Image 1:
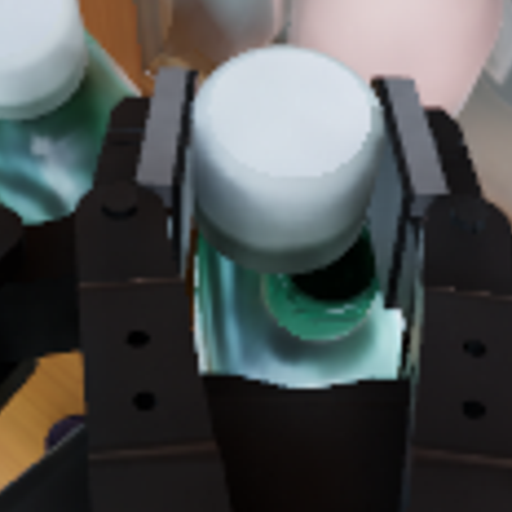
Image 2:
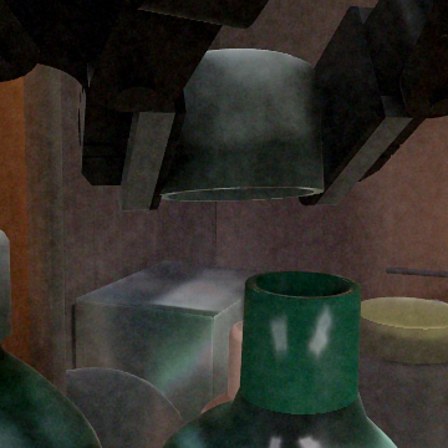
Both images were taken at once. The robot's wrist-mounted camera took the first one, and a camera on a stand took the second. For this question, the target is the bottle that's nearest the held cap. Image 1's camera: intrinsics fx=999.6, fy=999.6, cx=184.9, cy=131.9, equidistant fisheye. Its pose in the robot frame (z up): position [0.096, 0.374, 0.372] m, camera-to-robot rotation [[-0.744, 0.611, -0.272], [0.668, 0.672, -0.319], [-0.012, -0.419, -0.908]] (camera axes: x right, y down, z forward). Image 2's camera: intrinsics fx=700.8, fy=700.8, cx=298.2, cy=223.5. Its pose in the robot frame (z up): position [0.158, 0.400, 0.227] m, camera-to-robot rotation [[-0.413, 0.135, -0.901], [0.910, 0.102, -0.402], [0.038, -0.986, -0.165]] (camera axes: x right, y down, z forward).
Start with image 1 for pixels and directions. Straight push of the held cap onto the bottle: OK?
No. Tilt the held cap's top 4° to the right and 12° toward the viewer, pivoting on its lower end. Move the held cap 12 mm to the right. Then slide it straight on.
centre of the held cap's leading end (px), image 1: (279, 197)
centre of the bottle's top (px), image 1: (331, 256)
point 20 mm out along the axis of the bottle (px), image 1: (345, 220)
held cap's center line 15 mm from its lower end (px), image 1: (285, 145)
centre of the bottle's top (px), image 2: (303, 284)
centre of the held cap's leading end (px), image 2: (241, 194)
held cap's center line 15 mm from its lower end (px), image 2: (237, 115)
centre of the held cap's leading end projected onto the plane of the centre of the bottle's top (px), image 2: (239, 280)
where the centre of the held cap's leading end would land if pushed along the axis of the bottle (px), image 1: (272, 228)
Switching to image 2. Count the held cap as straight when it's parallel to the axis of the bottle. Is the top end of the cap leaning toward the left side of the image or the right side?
Left side
